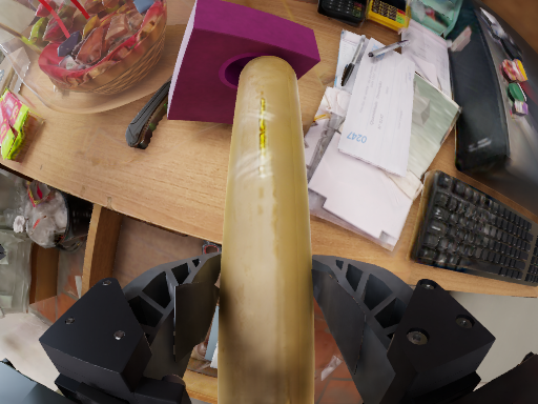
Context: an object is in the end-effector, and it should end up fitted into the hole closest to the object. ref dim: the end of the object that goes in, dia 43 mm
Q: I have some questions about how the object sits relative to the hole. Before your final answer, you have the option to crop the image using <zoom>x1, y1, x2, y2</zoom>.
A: <zoom>50, 0, 370, 320</zoom>
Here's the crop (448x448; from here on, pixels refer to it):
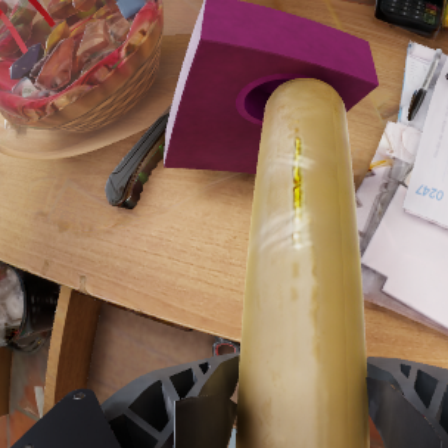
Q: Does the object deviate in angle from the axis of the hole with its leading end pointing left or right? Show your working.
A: Leading end at (305, 108)
50 mm back along its center line: (304, 173)
If it were straight, that would be at (313, 191)
The difference has a component of 8.1 px left
At about 2.12 px/mm, that's 8.1 / 2.12 = 3.8 mm
Its tail end leans asin(3.8 / 50) = 4° that way, so its leading end points right
So: right
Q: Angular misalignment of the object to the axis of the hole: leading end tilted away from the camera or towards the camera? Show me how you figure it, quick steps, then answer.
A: If it were straight, the object would be seen about 56° from end-on
It's seen about 37° from end-on
Its tail end leans 56 - 37 = 19° towards the camera, so its leading end points away from the camera
So: away
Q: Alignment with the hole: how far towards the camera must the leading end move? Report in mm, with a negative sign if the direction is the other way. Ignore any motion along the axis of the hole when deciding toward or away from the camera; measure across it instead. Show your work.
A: Leading end at (305, 108), hole at (283, 103)
Gap along the axis ≈ 9.0 mm
Pushed straight in, it lands at (303, 95)
Its miss has a component of 5.9 px towards the camera
Scale that way ≈ 1.0 px/mm
Offset = 5.9 / 1.0 = 5.9 mm
So: -5.9
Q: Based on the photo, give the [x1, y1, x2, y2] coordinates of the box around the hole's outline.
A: [243, 78, 323, 123]
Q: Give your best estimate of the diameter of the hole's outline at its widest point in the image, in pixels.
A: 79
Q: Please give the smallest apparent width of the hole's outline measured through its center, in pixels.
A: 44
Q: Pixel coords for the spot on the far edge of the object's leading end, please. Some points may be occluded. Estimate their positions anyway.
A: (305, 135)
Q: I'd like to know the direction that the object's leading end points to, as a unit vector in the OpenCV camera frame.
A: [0.00, -0.92, 0.40]
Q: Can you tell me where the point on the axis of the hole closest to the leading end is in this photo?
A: (284, 115)
